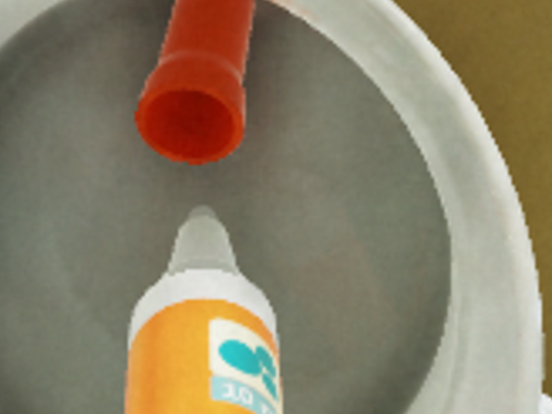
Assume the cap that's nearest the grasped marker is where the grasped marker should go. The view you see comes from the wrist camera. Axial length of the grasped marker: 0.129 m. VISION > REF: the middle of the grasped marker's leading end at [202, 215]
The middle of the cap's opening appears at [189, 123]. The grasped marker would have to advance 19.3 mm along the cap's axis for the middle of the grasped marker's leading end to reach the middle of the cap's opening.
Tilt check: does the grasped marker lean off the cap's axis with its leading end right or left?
left
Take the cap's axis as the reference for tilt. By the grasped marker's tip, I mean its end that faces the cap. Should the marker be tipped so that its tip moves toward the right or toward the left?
Its tip should move toward the right.
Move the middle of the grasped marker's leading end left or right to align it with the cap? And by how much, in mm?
left, 4 mm
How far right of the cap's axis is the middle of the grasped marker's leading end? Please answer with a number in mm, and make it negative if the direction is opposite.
4
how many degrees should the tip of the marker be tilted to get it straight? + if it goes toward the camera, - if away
+16.6°
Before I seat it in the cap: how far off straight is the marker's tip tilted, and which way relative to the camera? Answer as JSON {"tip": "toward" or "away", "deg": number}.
{"tip": "away", "deg": 16.6}
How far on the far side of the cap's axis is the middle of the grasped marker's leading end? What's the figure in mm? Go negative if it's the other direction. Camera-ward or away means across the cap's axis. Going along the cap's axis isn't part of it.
-3
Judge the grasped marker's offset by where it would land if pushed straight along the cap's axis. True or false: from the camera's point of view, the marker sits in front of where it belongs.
True
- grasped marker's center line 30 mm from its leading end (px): [203, 359]
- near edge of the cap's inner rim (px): [195, 90]
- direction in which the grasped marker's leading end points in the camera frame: [-0.05, -0.33, 0.94]
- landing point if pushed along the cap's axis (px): [221, 112]
